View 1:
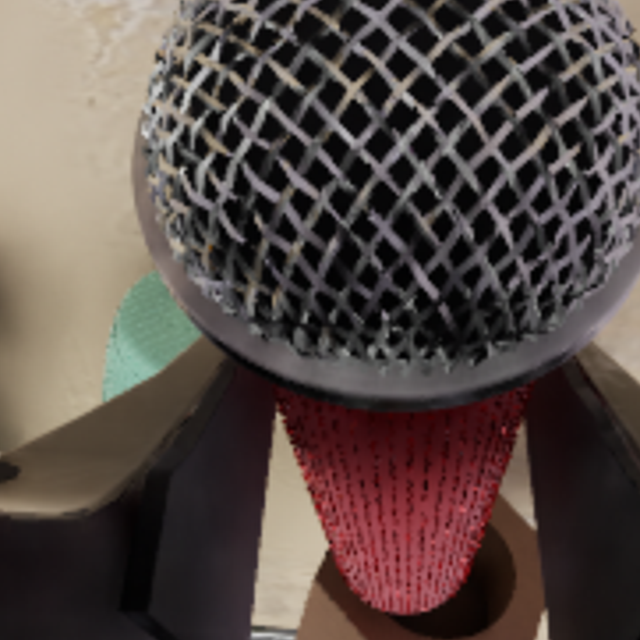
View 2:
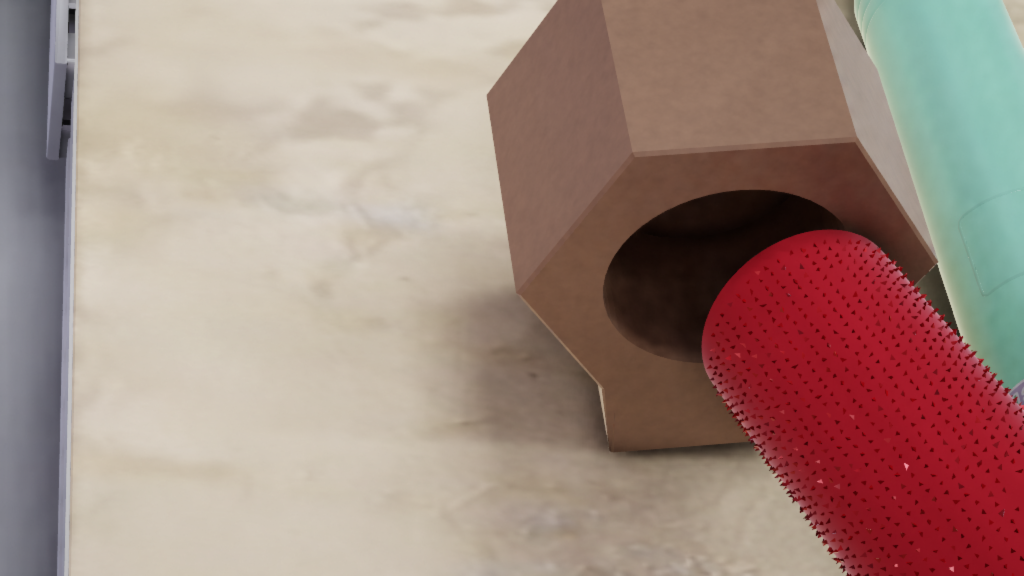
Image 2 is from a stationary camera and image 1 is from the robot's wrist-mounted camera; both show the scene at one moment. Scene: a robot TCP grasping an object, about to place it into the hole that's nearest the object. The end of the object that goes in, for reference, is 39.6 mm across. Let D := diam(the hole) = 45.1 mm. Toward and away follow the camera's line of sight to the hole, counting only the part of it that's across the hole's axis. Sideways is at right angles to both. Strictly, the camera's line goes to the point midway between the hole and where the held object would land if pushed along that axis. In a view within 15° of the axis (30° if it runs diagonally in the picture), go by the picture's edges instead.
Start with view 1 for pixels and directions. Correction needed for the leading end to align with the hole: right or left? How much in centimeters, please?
right, 1.20 cm

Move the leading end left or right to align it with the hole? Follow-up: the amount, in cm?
right, 1.20 cm

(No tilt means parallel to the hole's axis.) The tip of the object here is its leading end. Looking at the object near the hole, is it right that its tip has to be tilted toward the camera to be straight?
Yes

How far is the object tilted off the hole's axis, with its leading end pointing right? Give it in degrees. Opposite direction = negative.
4

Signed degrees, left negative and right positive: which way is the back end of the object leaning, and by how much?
-4°
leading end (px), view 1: [404, 549]
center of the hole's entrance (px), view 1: [441, 568]
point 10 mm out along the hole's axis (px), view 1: [449, 554]
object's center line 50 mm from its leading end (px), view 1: [403, 511]
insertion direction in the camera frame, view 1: [-0.21, 0.75, 0.63]
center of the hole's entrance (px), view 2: [729, 279]
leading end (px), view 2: [797, 317]
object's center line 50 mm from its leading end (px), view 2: [934, 489]
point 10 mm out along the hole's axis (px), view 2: [739, 322]
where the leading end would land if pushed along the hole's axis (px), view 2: [790, 292]
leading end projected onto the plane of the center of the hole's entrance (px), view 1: [400, 558]
